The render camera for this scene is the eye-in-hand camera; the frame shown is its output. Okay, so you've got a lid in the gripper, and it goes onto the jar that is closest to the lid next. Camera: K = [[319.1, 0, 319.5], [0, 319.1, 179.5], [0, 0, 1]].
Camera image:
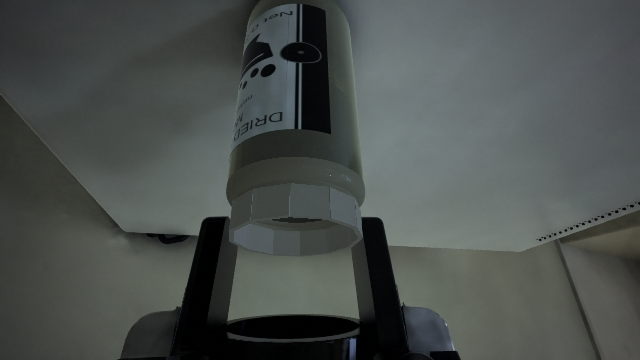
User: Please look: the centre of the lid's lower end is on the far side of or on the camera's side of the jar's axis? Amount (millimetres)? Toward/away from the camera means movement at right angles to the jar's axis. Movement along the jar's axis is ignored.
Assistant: 8.6 mm to the far side

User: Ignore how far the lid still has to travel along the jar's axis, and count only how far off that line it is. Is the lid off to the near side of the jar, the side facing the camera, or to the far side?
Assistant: far

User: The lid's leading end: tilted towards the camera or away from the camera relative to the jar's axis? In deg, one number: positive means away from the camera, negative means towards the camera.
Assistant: -12

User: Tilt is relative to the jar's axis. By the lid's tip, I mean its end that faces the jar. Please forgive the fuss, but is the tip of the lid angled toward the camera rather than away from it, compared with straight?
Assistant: Yes

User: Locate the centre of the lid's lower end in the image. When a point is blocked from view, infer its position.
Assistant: (293, 324)

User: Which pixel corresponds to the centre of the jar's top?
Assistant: (295, 239)

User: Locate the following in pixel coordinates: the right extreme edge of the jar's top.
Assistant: (361, 239)

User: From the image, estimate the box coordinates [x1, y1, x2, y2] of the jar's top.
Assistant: [228, 215, 362, 256]

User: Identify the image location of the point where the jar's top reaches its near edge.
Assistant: (296, 215)

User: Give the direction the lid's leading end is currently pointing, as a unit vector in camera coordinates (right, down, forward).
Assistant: [0.00, -0.96, 0.26]

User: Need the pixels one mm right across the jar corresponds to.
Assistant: 3.5

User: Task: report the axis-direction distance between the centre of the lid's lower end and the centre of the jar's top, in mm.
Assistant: 22.0

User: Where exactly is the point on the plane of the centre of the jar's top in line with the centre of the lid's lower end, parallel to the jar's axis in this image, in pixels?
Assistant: (294, 247)

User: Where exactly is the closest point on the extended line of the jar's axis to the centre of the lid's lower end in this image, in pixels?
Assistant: (294, 322)

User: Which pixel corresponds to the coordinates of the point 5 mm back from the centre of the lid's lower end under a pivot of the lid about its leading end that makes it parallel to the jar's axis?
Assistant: (292, 344)
